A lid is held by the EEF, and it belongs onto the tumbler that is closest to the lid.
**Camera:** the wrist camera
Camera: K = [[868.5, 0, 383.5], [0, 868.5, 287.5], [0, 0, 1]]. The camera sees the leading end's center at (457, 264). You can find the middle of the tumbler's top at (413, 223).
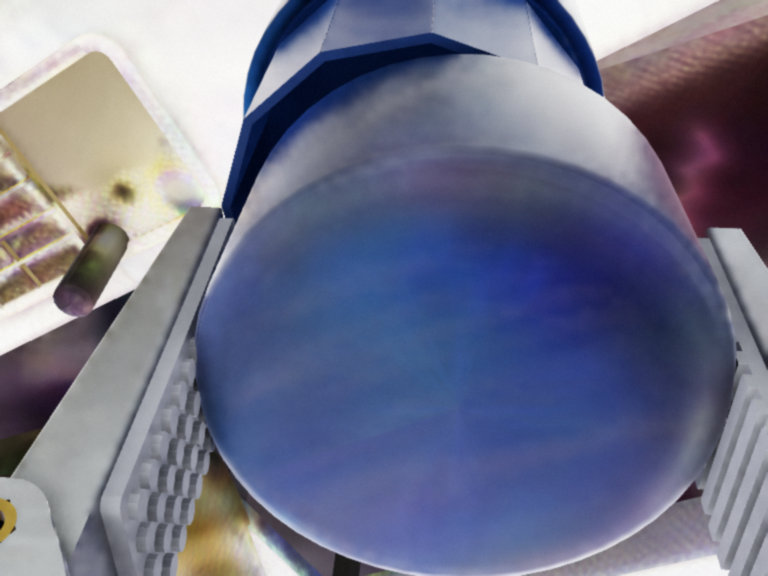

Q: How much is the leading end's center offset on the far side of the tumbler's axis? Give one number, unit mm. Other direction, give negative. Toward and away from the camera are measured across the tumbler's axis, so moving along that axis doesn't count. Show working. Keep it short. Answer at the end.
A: Leading end at (457, 264), tumbler at (413, 223)
Gap along the axis ≈ 3.1 mm
Pushed straight on, it lands at (457, 253)
Its miss has a component of 28.5 px further from the camera
Scale that way ≈ 5.45 px/mm
Offset = 28.5 / 5.45 = 5.2 mm
Answer: +5.2
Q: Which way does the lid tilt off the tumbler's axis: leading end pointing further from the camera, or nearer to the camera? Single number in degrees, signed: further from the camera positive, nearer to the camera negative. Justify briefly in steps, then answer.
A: Leading end at (457, 264)
30 mm back along its center line: (458, 387)
If it were straight, that would be at (457, 397)
The difference has a component of 9.3 px nearer to the camera
At about 5.93 px/mm, that's 9.3 / 5.93 = 1.6 mm
Its back end leans asin(1.6 / 30) = 3° that way, so its leading end points further from the camera
Answer: +3
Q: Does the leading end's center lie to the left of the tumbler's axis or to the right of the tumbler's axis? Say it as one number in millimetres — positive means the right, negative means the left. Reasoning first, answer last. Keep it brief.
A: Leading end at (457, 264), tumbler at (413, 223)
Gap along the axis ≈ 3.1 mm
Pushed straight on, it lands at (457, 253)
Its miss has a component of 45.1 px to the right
Scale that way ≈ 6.45 px/mm
Offset = 45.1 / 6.45 = 7.0 mm
Answer: +7.0
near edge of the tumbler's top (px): (418, 32)
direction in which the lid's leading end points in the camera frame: [0.07, -0.54, 0.84]
